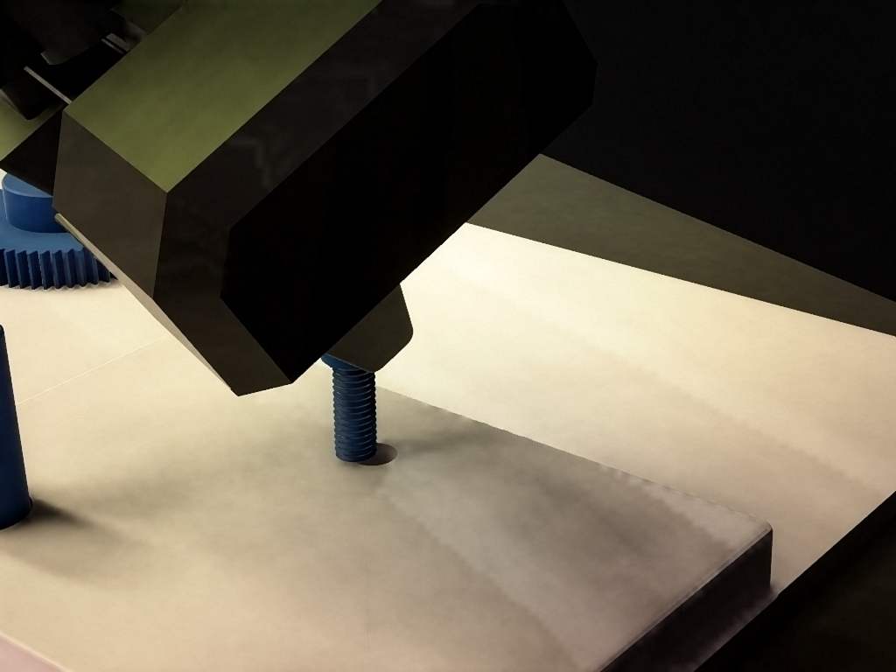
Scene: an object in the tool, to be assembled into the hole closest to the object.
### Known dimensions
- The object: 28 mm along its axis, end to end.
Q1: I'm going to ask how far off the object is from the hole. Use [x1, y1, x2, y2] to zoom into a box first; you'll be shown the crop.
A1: [290, 360, 450, 520]
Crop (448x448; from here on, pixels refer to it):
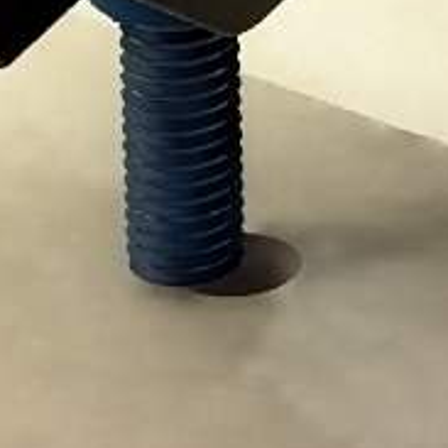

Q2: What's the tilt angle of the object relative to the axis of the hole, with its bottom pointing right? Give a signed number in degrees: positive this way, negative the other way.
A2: -2

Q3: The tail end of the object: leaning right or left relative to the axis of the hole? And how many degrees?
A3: 2 degrees right

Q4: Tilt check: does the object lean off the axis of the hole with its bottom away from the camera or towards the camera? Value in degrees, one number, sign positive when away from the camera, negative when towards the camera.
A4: -1
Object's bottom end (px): (185, 259)
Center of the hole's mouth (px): (235, 263)
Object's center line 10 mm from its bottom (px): (182, 128)
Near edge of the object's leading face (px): (187, 287)
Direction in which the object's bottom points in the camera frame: [0.00, 0.91, 0.40]
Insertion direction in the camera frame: [0.03, 0.91, 0.42]

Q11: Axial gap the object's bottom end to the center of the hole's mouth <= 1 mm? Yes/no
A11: Yes
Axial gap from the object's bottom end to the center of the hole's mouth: 0.7 mm
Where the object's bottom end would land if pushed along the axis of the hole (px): (186, 268)
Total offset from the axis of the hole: 3.4 mm
